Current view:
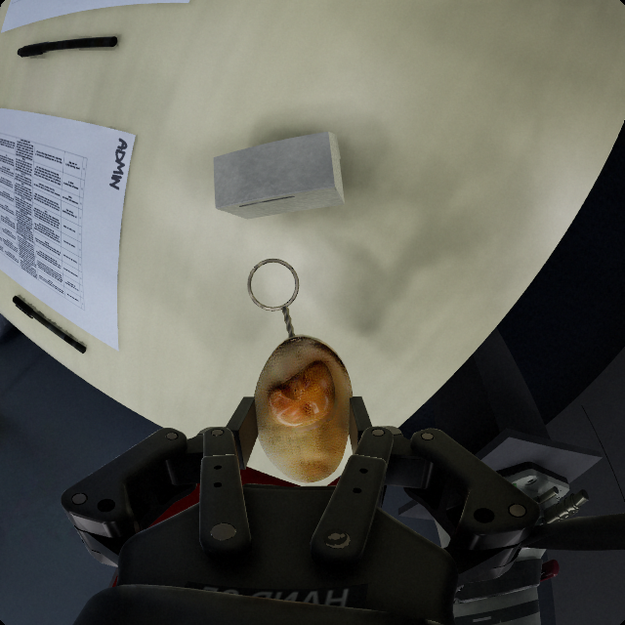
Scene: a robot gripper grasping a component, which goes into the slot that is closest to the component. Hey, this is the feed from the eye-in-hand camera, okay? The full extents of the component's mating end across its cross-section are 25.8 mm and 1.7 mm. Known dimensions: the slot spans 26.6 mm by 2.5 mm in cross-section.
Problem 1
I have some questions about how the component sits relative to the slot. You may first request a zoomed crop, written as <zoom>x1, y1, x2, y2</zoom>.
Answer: <zoom>120, 110, 440, 430</zoom>
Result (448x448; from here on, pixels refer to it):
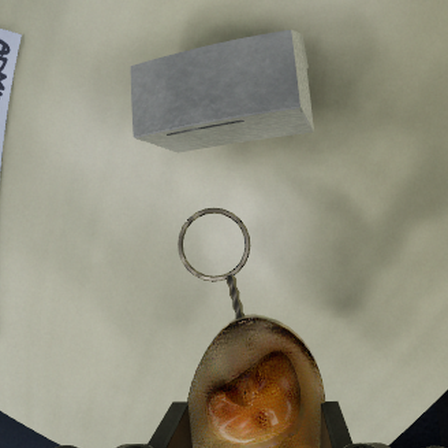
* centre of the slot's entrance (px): [204, 127]
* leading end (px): [210, 208]
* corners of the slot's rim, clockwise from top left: [165, 134], [243, 119], [245, 121], [168, 135]
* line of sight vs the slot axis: 75°
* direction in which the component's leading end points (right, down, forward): [-0.08, -0.99, -0.13]
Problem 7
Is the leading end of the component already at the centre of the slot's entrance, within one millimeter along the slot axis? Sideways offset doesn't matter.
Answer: no
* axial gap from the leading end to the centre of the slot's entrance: 25.1 mm
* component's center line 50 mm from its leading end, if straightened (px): [225, 347]
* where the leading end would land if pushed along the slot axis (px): [204, 138]
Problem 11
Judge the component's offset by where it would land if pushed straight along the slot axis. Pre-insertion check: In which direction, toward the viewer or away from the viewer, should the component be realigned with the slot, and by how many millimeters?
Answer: Toward the viewer, 14.8 mm
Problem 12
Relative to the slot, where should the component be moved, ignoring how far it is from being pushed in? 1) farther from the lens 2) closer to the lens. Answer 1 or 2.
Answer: 2
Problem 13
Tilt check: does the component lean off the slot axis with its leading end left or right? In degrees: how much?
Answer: right, 1°
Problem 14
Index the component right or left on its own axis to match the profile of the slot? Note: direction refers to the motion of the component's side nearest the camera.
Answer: left
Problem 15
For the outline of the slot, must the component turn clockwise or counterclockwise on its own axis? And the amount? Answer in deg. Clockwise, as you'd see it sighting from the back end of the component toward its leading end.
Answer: counterclockwise, 11°
